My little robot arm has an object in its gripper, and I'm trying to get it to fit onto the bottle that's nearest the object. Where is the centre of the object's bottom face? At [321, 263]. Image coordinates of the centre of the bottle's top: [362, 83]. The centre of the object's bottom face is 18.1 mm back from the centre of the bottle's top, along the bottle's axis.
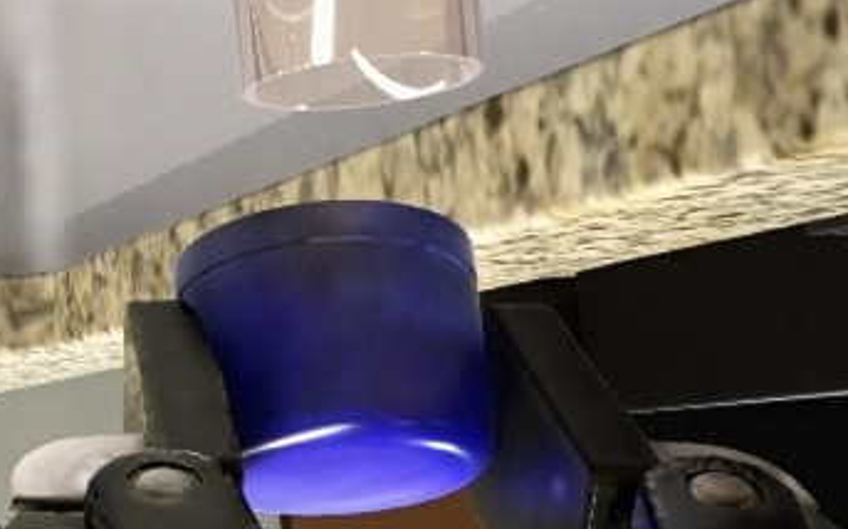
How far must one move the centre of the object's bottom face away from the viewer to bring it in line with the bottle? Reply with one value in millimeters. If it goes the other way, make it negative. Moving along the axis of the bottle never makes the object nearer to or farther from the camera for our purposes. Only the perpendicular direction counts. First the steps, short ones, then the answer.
Leading end at [321, 263], bottle at [362, 83]
Gap along the axis ≈ 18.1 mm
Pushed straight on, it lands at [305, 91]
Its miss has a component of 1.3 px away from the viewer
Scale that way ≈ 2.0 px/mm
Offset = 1.3 / 2.0 = 0.6 mm
So: -0.6

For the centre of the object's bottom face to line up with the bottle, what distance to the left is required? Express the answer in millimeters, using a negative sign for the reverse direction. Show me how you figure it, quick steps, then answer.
Leading end at [321, 263], bottle at [362, 83]
Gap along the axis ≈ 18.1 mm
Pushed straight on, it lands at [305, 91]
Its miss has a component of 57.6 px to the left
Scale that way ≈ 9.77 px/mm
Offset = 57.6 / 9.77 = 5.9 mm
So: -5.9

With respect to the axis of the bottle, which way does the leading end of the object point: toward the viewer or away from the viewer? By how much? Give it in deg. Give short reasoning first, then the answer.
If it were straight, the object would be seen about 84° from end-on
It's seen about 67° from end-on
Its back end leans 84 - 67 = 17° toward the viewer, so its leading end points away from the viewer
So: 17 degrees away

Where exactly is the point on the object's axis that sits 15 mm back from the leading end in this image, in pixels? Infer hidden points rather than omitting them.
[334, 400]

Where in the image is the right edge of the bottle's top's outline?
[487, 68]

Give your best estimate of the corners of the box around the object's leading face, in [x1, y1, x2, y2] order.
[173, 197, 472, 318]

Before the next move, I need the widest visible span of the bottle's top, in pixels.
246

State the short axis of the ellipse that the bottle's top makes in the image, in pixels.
51

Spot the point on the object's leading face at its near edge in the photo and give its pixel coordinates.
[312, 199]

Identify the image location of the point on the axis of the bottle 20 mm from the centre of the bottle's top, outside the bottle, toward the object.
[381, 274]

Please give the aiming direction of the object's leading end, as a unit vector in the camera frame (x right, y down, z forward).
[-0.02, -0.92, 0.39]

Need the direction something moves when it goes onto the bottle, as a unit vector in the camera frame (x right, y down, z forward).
[-0.08, -0.99, 0.10]

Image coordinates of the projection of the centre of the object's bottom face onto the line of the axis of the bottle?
[379, 256]
